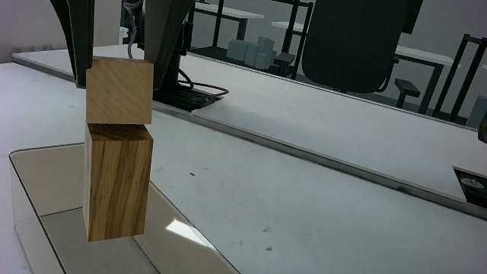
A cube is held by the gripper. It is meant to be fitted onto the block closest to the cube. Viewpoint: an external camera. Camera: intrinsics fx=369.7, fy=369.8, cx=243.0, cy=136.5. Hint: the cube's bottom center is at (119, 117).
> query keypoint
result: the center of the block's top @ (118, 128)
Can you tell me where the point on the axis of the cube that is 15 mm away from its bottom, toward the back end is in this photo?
(119, 88)

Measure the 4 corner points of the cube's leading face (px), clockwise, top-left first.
(89, 111), (146, 113), (151, 124), (86, 123)

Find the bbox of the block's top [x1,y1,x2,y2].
[84, 118, 154, 141]

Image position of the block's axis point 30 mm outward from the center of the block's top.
(122, 72)

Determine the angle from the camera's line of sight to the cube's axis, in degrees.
78

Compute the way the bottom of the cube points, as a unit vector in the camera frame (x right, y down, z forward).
[-0.09, 0.97, 0.23]

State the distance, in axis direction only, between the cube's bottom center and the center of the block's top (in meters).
0.0057

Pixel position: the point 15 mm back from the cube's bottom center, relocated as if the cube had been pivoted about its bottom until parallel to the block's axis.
(121, 89)

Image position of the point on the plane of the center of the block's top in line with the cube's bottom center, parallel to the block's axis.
(118, 128)

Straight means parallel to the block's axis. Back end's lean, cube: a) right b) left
b

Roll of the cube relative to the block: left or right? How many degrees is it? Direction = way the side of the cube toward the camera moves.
9 deg left

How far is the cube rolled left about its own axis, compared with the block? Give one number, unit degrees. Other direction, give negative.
9

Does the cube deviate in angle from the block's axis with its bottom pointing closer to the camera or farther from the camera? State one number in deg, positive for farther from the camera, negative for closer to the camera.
-10

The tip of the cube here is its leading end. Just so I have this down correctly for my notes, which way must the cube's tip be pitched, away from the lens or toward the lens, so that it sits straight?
Away

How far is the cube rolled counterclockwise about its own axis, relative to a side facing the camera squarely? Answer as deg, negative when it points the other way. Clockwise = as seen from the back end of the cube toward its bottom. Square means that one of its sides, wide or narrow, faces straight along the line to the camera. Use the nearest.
1

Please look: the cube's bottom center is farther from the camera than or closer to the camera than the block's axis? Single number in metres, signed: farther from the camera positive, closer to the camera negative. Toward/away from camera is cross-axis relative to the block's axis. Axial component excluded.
0.0008

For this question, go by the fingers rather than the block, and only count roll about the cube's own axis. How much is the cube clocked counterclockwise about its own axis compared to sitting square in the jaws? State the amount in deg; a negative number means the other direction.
-9
